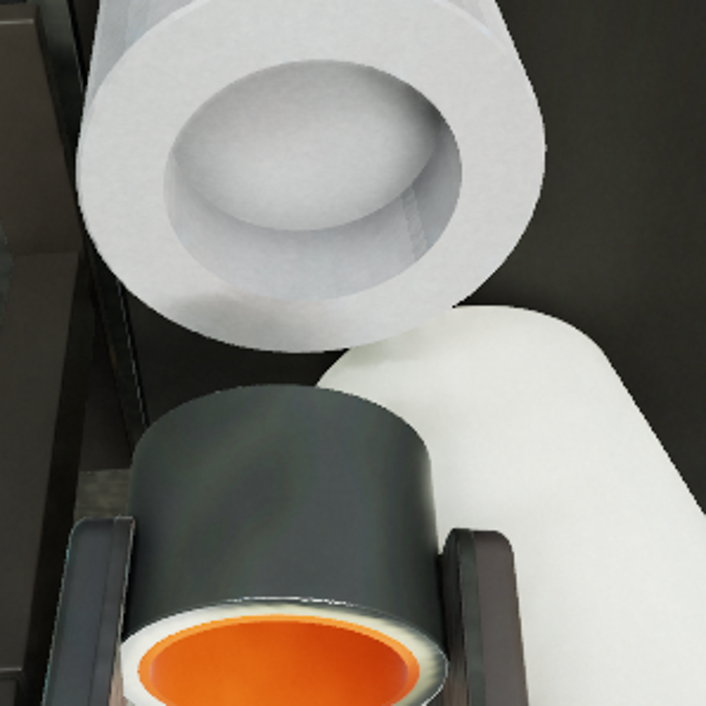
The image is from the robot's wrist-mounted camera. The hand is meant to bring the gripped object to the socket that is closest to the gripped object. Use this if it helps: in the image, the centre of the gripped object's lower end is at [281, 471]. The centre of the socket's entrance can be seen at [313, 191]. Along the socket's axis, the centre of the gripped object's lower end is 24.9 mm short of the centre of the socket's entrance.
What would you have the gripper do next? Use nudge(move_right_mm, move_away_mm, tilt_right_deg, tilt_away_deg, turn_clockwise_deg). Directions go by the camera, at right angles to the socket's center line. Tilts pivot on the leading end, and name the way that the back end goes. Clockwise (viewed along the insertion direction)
nudge(7.0, -23.0, 4, -6, 0)
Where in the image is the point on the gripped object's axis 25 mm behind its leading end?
[279, 675]
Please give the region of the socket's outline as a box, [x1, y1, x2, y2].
[163, 59, 461, 300]
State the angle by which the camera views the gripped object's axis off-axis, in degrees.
58°
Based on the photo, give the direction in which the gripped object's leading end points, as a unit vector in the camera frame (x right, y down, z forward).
[-0.01, -0.74, 0.67]
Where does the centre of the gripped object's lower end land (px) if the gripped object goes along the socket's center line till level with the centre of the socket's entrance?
[272, 328]
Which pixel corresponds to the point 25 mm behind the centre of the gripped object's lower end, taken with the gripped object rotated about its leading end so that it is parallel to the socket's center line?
[294, 663]
